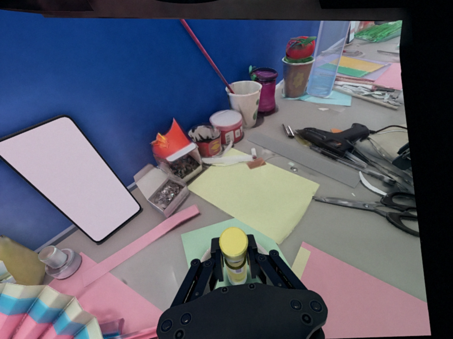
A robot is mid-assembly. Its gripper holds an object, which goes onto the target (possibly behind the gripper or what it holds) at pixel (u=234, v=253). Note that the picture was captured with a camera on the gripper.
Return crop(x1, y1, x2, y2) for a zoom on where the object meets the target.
crop(180, 210, 280, 310)
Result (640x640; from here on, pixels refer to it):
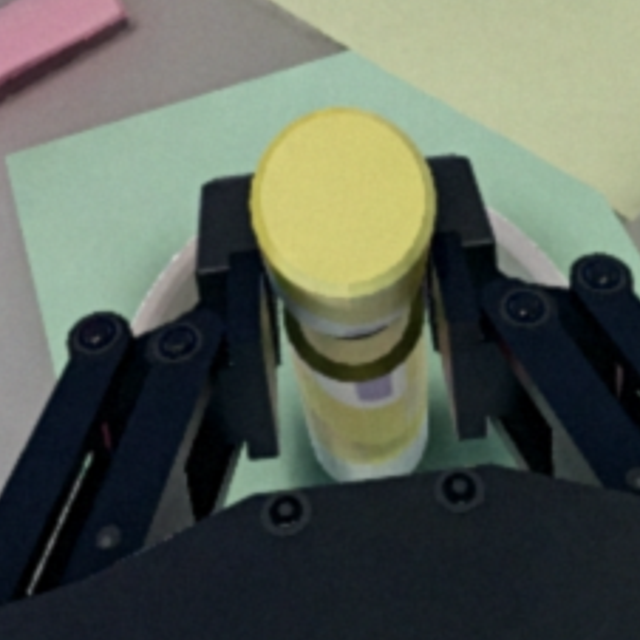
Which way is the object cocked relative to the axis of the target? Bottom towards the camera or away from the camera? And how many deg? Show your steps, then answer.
If it were straight, the object would be seen about 23° from end-on
It's seen about 13° from end-on
Its back end leans 23 - 13 = 10° towards the camera, so its bottom points away from the camera
Answer: Away, 10°
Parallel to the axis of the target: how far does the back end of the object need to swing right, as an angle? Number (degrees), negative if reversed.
-1
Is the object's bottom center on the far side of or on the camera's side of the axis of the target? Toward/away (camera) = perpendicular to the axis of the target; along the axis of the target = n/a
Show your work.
Bottom at [345, 247], target at [350, 278]
Gap along the axis ≈ 15.7 mm
Pushed straight on, it lands at [351, 294]
Its miss has a component of 16.6 px towards the camera
Scale that way ≈ 7.46 px/mm
Offset = 16.6 / 7.46 = 2.2 mm
Answer: Camera's side
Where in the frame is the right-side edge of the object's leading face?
[425, 237]
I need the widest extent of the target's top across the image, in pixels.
121 px
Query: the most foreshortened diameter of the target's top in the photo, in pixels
116 px
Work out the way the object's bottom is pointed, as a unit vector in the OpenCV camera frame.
[0.05, 0.58, 0.81]
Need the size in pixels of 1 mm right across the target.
7.2
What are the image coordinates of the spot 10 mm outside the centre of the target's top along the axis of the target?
[346, 248]
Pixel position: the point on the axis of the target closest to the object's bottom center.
[344, 230]
